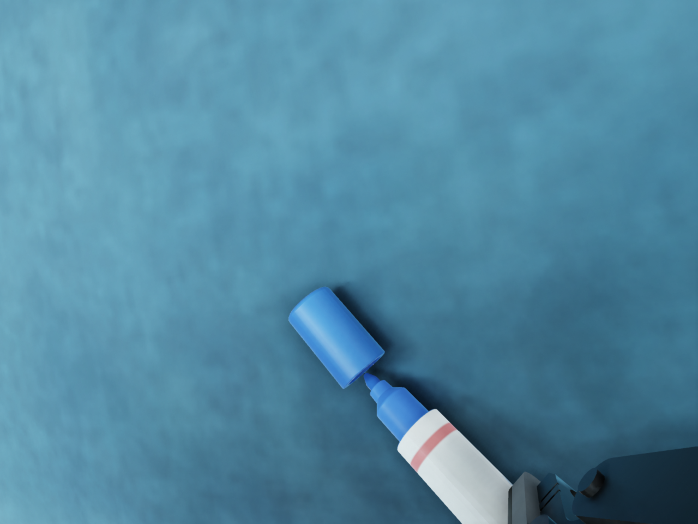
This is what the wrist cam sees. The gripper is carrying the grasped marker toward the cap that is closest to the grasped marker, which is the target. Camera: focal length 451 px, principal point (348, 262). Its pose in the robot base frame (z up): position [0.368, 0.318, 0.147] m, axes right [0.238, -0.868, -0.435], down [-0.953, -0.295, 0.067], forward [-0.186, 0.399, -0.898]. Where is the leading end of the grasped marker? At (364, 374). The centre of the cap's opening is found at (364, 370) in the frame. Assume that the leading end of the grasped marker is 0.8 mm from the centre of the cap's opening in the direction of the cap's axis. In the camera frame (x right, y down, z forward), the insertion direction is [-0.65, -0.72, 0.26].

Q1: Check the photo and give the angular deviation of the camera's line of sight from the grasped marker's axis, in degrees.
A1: 69.0°
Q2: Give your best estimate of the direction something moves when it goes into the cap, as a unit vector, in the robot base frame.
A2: [0.48, 0.88, 0.00]
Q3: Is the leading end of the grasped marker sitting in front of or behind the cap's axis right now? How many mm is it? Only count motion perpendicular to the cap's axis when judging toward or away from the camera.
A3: Can't tell exactly from this view: probably between 11.0 mm in front and 12.0 mm behind. I'd look again from closer, or from another side.
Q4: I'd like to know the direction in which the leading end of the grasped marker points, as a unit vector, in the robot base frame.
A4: [0.28, 0.93, -0.24]
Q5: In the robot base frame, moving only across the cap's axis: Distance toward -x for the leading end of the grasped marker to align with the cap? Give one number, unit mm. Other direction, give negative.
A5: -2.4
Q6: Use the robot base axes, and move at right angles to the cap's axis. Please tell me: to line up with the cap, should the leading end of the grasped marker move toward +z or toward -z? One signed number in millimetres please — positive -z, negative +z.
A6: -3.5
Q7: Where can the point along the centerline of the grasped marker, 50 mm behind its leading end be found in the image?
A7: (477, 493)
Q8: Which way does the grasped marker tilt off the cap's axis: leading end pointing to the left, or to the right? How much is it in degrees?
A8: left, 3.3°
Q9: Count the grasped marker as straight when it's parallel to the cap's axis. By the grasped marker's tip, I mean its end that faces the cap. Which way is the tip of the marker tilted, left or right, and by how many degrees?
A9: Left, 3.3 degrees
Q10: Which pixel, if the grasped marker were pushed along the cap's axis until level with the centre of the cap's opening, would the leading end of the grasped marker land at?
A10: (363, 372)
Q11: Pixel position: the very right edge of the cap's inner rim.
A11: (379, 356)
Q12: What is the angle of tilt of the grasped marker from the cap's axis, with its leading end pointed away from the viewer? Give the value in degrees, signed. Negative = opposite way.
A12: 18.0
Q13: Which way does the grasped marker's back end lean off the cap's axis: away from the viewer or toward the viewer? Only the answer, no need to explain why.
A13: toward
